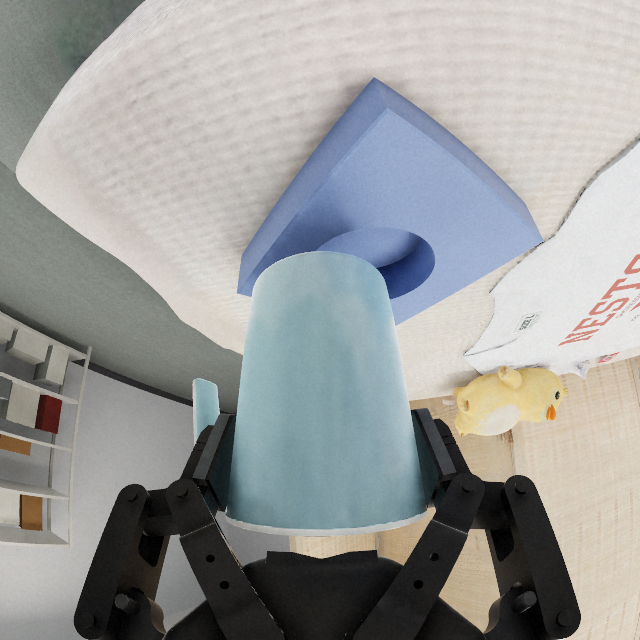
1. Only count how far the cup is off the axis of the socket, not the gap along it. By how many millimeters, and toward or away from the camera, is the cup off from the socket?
17 mm toward the camera.
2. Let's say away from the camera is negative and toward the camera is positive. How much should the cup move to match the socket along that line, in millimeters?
-17 mm
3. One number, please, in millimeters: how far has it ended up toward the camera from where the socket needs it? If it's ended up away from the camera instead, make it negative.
+17 mm
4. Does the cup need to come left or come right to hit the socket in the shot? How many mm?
Right, 28 mm
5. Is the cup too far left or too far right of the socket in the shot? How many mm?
Left, 28 mm
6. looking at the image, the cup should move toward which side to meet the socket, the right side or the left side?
the right side
